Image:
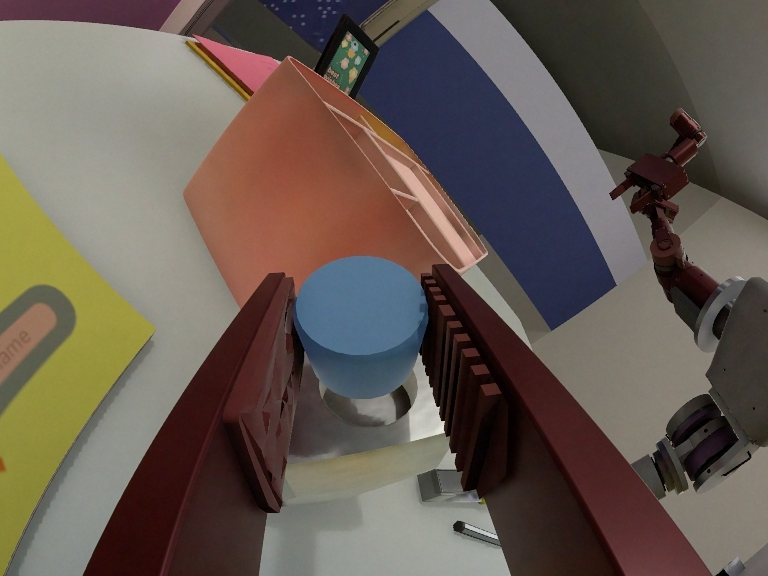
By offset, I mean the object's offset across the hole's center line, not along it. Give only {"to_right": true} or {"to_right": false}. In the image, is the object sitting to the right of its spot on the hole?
{"to_right": false}

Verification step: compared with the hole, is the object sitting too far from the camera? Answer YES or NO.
NO

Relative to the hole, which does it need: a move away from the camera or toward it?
away

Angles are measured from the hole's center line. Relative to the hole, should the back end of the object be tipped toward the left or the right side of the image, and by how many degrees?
Toward the right side, 3 degrees

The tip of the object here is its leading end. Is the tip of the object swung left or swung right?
It's swung right.

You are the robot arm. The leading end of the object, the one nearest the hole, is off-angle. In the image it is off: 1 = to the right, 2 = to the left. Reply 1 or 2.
1

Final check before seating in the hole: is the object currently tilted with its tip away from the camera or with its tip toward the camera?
It is tilted with its tip 7° away from the camera.
